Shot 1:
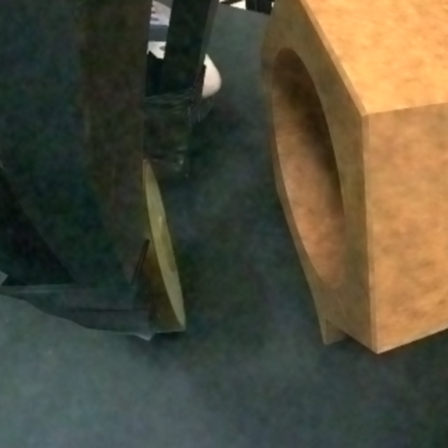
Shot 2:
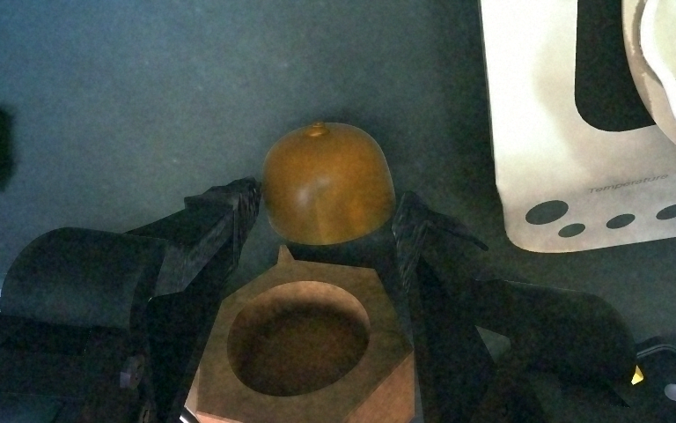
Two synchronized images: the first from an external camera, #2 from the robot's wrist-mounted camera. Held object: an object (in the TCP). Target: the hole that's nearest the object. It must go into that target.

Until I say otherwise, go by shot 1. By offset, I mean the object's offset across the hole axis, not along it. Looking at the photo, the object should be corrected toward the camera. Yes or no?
Yes
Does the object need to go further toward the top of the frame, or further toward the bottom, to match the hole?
Further toward the top
